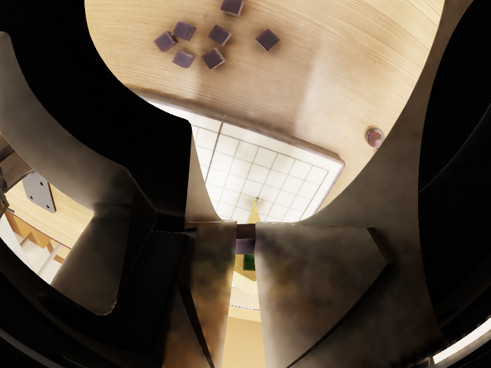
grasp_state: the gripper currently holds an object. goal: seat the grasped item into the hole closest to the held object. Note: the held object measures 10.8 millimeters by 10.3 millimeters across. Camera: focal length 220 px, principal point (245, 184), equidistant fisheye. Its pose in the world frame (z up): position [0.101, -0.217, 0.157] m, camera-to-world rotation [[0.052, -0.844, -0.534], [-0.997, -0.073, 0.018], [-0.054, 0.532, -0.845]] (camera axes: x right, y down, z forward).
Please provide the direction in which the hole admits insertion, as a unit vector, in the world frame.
[-1.00, 0.00, 0.00]

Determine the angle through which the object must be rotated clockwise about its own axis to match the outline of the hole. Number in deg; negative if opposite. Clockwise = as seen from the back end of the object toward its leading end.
7.3

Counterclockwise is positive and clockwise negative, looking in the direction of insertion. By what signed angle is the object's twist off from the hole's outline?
+7.3°

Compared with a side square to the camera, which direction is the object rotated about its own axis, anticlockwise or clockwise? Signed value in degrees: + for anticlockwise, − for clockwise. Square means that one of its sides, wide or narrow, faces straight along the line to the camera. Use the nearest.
9.0

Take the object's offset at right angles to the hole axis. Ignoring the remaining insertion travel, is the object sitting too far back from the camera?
No.

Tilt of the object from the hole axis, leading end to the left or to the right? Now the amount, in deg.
0.4° left

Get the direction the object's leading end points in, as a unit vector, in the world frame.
[-1.00, 0.01, 0.02]

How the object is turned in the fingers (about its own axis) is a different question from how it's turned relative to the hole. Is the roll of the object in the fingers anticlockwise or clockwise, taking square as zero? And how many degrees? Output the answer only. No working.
5.8° anticlockwise
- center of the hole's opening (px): (254, 262)
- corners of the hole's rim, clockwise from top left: (244, 254), (264, 255), (264, 270), (244, 269)
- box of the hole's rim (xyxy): [244, 254, 264, 270]
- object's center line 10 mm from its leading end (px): (245, 232)
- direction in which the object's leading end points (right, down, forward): [-0.06, 0.85, 0.52]
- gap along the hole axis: 17 mm
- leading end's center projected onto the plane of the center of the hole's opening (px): (242, 266)
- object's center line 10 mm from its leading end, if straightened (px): (245, 233)
